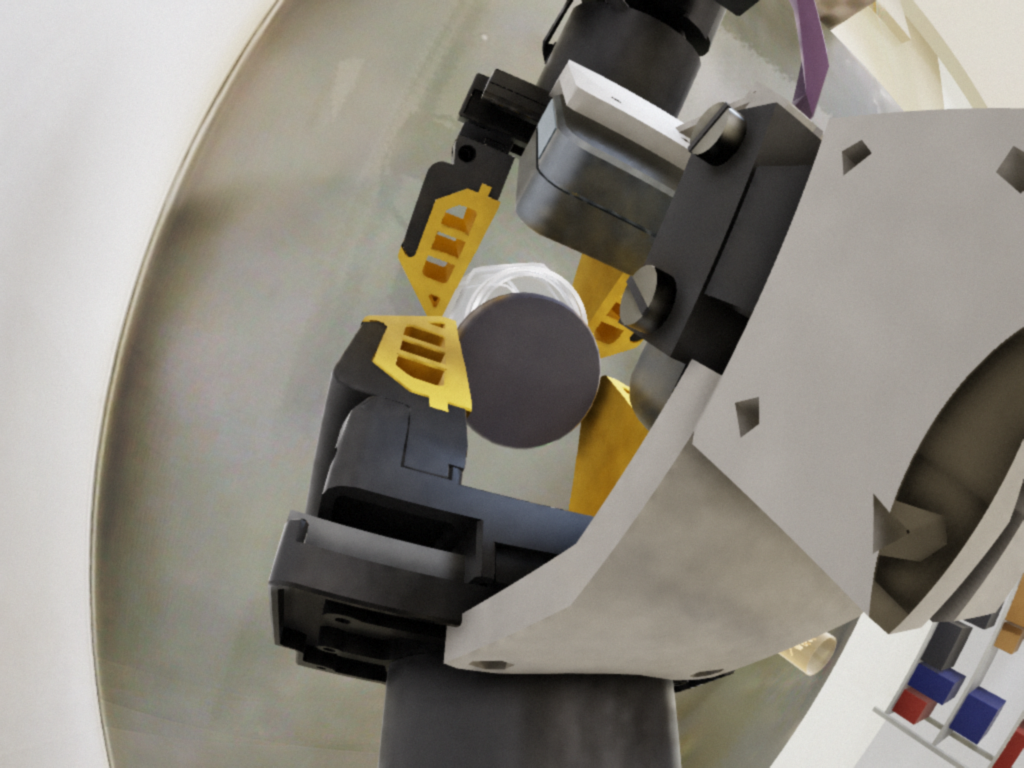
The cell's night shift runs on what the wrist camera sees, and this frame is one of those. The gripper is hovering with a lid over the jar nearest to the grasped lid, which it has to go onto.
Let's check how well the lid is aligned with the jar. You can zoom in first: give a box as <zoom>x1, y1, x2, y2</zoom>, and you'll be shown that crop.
<zoom>350, 240, 660, 550</zoom>
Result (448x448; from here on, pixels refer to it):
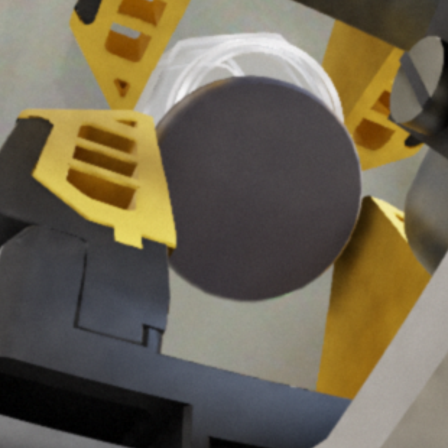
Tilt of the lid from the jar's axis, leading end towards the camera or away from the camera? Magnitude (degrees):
2° away
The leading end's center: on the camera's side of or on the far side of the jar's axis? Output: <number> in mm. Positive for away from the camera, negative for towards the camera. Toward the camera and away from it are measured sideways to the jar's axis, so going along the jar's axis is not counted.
-5.0
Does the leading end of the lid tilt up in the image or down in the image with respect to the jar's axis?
Up
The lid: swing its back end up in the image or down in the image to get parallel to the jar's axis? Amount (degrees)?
4° up
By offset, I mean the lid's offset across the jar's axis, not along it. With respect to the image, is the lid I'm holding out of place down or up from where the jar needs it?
down
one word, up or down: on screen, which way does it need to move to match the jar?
up
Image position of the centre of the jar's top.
[262, 127]
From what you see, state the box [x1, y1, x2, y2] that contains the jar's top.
[172, 36, 344, 217]
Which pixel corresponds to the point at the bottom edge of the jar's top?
[253, 218]
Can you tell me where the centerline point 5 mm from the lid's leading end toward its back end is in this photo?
[253, 190]
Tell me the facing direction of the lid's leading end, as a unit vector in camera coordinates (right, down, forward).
[-0.23, -0.17, 0.96]
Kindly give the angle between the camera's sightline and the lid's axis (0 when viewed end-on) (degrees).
17
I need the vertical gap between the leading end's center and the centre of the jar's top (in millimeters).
9.7
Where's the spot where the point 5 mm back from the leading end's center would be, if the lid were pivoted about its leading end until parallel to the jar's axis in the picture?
[254, 189]
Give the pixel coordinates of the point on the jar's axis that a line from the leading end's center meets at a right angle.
[275, 126]
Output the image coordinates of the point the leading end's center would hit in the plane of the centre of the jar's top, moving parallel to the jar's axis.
[236, 184]
